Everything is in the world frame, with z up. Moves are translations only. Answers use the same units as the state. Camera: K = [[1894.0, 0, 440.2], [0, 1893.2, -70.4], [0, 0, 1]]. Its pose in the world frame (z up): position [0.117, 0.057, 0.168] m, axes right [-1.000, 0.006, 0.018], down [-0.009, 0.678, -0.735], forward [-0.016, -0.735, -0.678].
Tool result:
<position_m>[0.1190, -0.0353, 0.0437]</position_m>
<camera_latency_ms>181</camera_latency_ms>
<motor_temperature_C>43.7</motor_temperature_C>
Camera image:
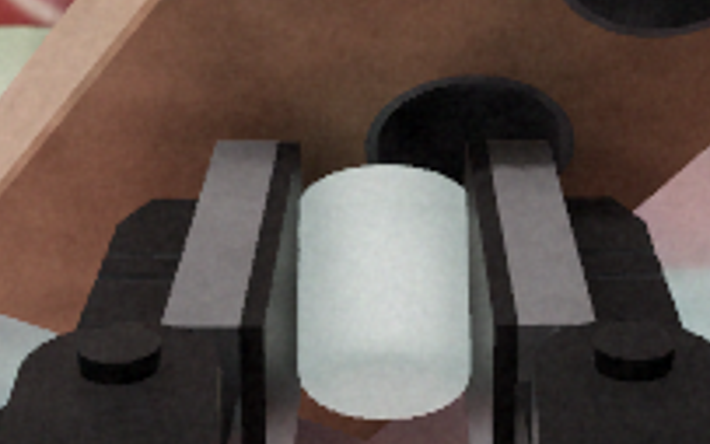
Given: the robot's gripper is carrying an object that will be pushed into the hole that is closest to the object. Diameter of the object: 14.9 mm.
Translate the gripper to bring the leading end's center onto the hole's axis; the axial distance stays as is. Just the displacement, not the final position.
[-0.0072, -0.0002, 0.0018]

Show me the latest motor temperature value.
43.7 C
